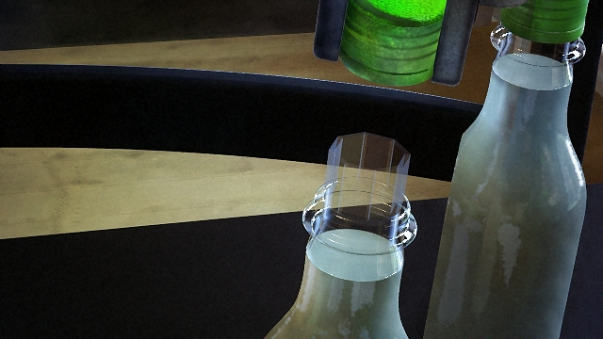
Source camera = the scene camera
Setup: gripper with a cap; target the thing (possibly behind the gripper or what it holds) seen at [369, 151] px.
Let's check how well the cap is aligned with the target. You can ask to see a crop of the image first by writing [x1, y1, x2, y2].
[240, 0, 490, 250]
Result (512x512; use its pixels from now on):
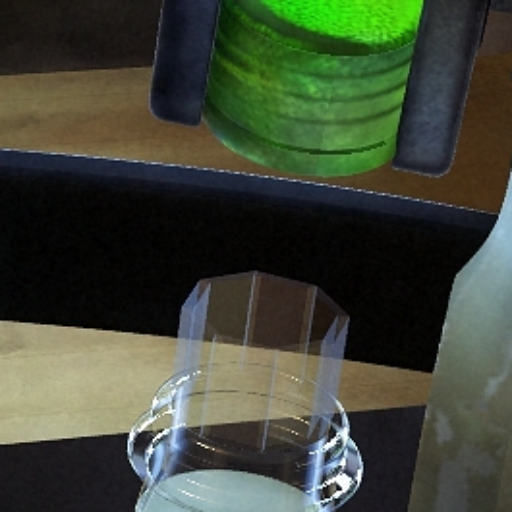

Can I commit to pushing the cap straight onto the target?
No. Tilt the cap's top 8 degrees further from the camera, pivoting on its lower end. Move the cap 1.1 mm to the left and 1.9 mm nearer to the camera. Then guide it straight on.

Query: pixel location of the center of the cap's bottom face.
(303, 115)

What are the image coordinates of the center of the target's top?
(265, 311)

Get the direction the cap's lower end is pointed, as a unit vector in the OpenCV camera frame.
[-0.13, 0.79, 0.60]

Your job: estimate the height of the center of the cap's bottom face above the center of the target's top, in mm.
26.0 mm

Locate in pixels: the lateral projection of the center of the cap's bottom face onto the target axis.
(293, 120)

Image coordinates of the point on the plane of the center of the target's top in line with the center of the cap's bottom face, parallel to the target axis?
(276, 305)
